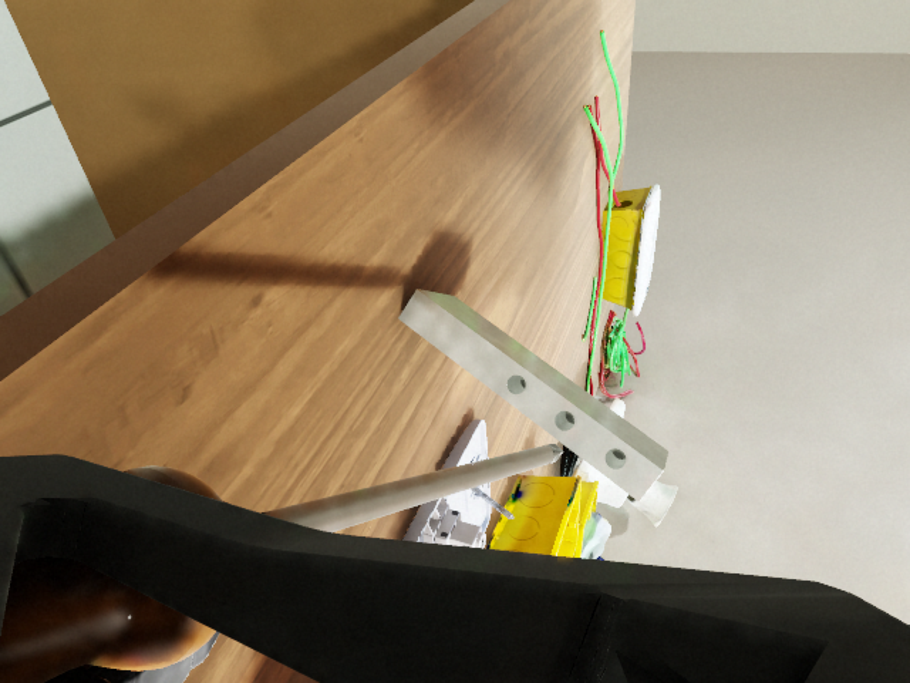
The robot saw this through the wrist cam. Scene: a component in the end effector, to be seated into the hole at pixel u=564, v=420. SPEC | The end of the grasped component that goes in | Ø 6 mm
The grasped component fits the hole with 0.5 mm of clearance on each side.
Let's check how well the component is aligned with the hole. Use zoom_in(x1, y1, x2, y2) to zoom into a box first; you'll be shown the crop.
zoom_in(470, 360, 620, 510)
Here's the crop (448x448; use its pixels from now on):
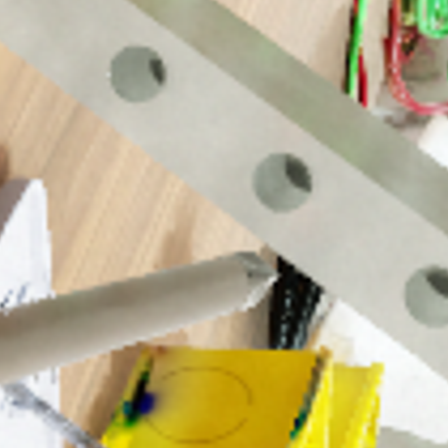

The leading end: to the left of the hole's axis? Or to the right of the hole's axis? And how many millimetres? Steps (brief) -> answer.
Leading end at (270, 272), hole at (282, 182)
Gap along the axis ≈ 10.2 mm
Pushed straight in, it lands at (287, 258)
Its miss has a component of 5.1 px to the right
Scale that way ≈ 8.63 px/mm
Offset = 5.1 / 8.63 = 0.6 mm
Answer: 0.6 mm right

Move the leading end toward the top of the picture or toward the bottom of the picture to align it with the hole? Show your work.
Leading end at (270, 272), hole at (282, 182)
Gap along the axis ≈ 10.2 mm
Pushed straight in, it lands at (287, 258)
Its miss has a component of 75.8 px toward the bottom of the picture
Scale that way ≈ 8.65 px/mm
Offset = 75.8 / 8.65 = 8.8 mm
Answer: Up

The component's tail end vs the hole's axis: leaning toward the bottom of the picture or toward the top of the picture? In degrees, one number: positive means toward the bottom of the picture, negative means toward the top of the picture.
-3

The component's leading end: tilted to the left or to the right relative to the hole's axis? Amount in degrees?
8° right

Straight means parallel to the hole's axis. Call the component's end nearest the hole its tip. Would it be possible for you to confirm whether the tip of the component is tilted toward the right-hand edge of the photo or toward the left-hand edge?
It is tilted toward the right-hand edge.

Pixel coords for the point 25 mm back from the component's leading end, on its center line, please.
(188, 293)

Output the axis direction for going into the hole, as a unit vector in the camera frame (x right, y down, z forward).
[0.35, 0.00, 0.94]

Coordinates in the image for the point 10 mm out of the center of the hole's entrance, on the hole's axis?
(265, 192)

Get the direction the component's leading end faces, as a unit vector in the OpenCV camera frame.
[0.47, 0.06, 0.88]

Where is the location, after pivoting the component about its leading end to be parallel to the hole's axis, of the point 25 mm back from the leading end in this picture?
(220, 311)
